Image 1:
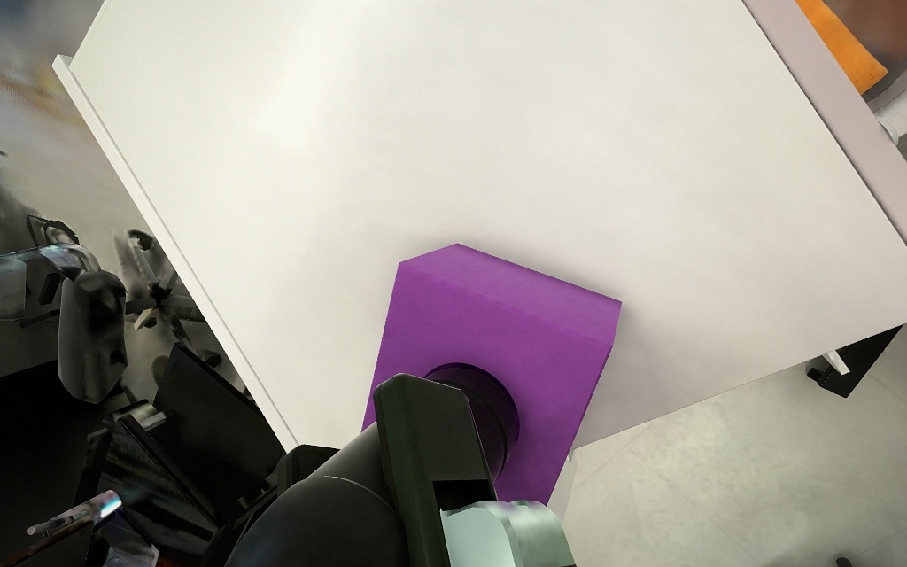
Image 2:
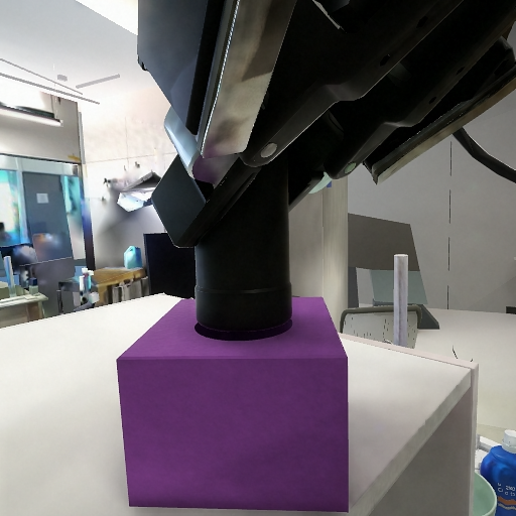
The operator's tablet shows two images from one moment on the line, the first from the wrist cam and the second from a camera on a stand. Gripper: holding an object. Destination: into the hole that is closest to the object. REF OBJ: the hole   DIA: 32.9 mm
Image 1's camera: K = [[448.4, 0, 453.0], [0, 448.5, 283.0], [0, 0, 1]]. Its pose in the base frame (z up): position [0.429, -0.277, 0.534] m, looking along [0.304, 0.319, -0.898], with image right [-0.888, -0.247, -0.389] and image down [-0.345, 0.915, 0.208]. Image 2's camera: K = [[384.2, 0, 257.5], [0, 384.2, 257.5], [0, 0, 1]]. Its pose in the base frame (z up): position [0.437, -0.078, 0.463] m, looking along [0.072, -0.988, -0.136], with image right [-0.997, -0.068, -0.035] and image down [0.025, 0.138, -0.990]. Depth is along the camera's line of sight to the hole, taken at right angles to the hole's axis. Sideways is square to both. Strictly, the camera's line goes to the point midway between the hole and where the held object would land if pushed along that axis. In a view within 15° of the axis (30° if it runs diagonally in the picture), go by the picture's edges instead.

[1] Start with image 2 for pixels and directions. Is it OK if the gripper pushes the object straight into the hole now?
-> Not yet. Tilt the object's back end 3 degrees to the near side, pivoting on its leading end. Then push it straight in.
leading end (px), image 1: (463, 419)
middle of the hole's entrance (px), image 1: (464, 416)
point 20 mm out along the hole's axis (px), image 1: (435, 454)
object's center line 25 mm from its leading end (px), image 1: (426, 465)
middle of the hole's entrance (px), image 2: (243, 323)
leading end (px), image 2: (244, 320)
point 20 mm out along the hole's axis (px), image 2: (241, 264)
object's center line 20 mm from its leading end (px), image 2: (242, 261)
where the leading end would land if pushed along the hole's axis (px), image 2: (244, 323)
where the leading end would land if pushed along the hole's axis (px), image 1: (465, 417)

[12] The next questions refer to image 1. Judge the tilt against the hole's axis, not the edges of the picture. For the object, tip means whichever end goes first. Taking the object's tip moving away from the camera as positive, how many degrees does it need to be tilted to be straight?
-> -3°

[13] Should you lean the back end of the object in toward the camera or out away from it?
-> away
